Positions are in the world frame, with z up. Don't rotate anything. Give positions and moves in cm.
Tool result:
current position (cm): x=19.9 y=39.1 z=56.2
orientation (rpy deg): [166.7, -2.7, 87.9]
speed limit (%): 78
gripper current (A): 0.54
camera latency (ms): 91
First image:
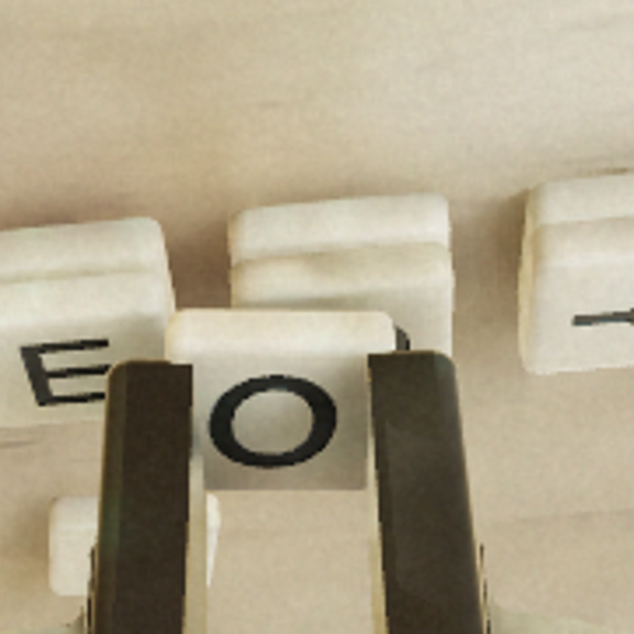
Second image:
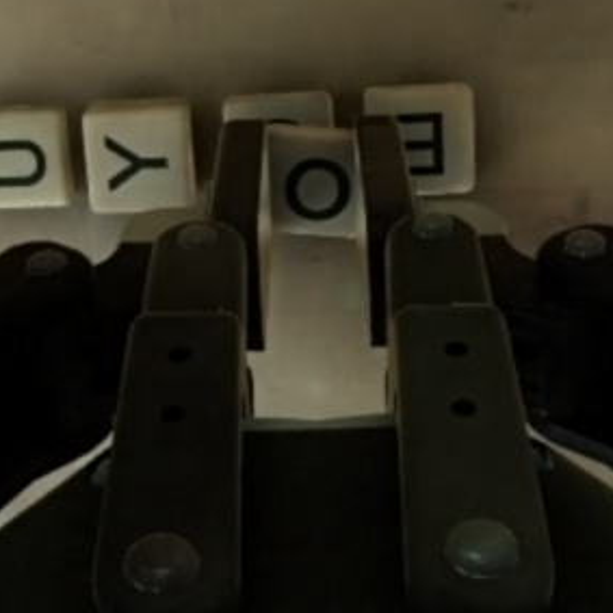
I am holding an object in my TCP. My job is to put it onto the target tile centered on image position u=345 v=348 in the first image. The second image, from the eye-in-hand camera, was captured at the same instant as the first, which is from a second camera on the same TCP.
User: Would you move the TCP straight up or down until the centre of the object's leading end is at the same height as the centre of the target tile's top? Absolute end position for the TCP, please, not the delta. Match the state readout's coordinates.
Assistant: x=19.9 y=39.1 z=55.7
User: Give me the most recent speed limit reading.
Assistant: 78%
